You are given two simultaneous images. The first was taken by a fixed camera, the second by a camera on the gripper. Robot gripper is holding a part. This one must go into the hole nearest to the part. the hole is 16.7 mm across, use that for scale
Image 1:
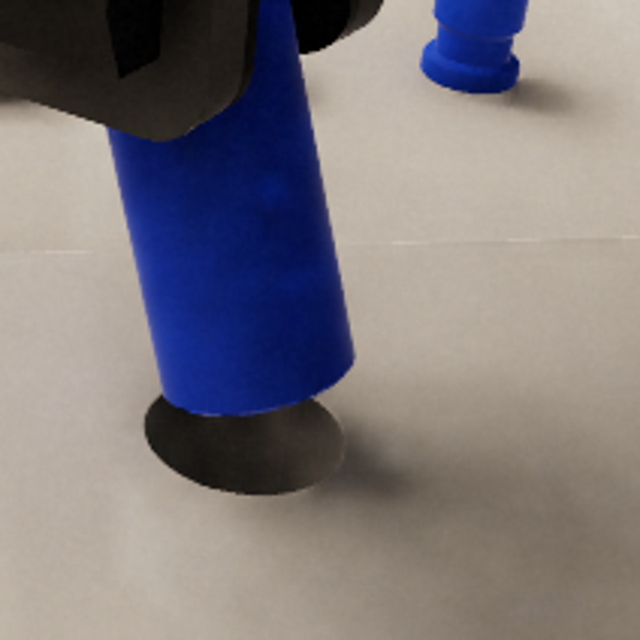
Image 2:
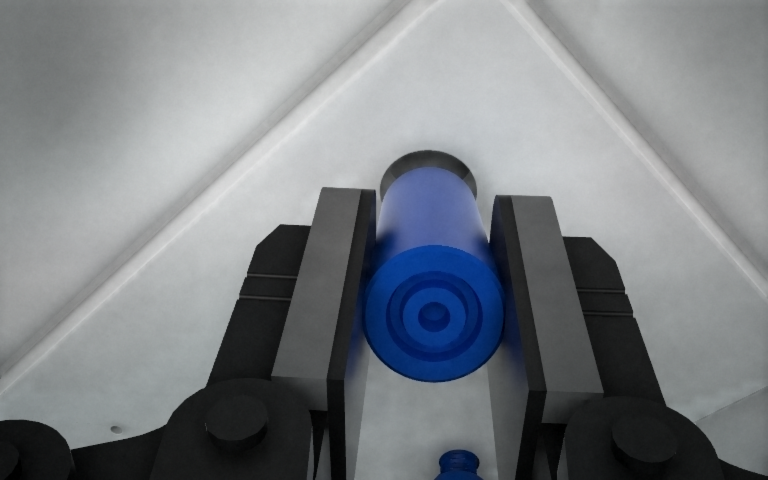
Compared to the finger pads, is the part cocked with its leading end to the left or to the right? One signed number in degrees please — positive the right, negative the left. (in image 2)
0
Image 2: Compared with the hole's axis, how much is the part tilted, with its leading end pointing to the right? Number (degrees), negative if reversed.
-1
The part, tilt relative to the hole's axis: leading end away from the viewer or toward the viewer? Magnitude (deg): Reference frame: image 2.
Away, 20°
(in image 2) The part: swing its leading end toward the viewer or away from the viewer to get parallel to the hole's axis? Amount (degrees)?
Toward, 20°
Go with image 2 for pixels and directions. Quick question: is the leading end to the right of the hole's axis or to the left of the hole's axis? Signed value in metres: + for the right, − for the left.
0.0002
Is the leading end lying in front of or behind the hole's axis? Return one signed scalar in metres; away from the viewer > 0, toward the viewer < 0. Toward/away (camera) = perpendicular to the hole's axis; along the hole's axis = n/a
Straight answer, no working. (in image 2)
0.0005
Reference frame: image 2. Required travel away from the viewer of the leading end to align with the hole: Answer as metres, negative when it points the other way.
-0.0005
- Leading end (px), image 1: (259,376)
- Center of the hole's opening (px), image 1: (244,431)
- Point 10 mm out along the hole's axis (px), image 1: (258,330)
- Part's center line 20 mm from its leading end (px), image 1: (213,146)
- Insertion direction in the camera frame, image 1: [-0.10, 0.91, 0.41]
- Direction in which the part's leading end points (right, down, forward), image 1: [0.19, 0.96, 0.22]
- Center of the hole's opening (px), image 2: (428,193)
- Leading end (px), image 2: (428,213)
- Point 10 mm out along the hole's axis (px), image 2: (427,225)
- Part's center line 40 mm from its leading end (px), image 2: (432,291)
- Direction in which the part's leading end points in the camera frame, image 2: [0.04, -0.27, 0.96]
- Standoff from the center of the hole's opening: 0.0057 m
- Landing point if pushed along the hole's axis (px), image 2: (429,195)
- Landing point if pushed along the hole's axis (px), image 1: (251,432)
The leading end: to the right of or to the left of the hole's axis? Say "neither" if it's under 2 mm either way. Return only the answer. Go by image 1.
neither
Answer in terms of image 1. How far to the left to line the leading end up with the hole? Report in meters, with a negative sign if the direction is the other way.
0.0006
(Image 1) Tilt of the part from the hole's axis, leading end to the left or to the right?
Right
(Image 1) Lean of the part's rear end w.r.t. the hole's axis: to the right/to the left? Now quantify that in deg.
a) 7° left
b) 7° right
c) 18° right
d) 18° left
d
